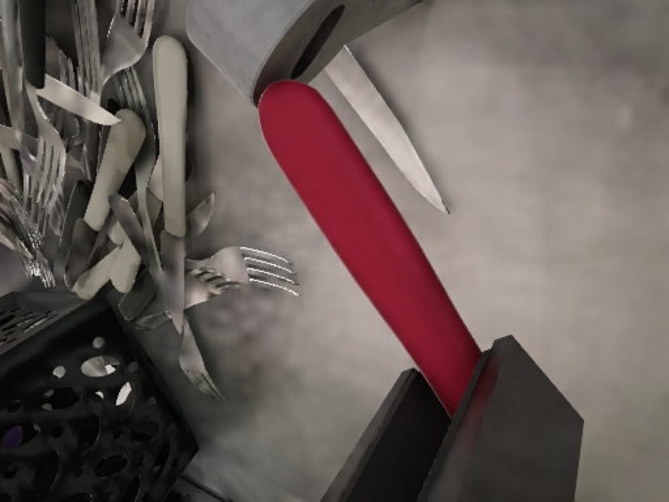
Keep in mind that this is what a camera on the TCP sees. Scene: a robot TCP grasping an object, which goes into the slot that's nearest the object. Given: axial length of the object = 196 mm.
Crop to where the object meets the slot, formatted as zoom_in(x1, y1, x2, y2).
zoom_in(90, 0, 490, 400)
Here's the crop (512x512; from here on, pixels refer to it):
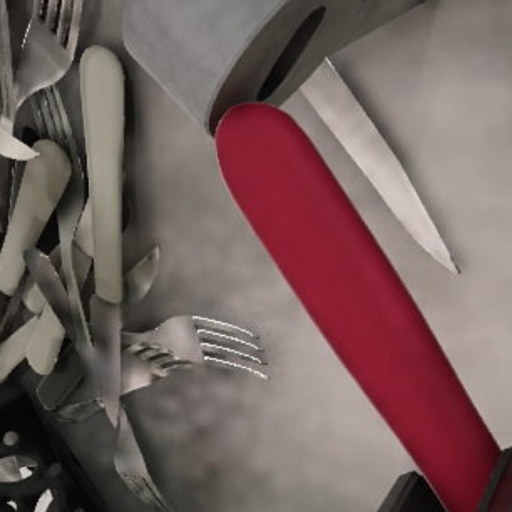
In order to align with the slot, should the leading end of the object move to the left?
no
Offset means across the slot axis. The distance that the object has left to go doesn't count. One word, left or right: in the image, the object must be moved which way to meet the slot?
right
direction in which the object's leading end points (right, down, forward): [-0.54, -0.84, 0.05]
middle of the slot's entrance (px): (289, 57)
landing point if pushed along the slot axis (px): (227, 107)
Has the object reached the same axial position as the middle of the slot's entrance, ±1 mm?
yes
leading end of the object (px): (230, 111)
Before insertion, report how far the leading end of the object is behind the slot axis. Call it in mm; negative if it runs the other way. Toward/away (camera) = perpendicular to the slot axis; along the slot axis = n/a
-6.9
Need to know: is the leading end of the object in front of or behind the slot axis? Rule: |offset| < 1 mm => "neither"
in front
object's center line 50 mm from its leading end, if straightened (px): (429, 316)
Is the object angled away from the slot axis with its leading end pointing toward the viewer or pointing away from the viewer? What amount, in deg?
away, 5°
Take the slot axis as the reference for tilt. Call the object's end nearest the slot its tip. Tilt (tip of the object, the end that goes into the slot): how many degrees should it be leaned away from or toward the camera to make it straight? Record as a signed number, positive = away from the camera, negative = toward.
-5°
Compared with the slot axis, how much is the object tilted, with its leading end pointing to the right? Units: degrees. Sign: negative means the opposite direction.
10
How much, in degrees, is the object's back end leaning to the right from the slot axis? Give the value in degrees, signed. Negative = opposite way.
-10
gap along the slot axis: 0.9 mm
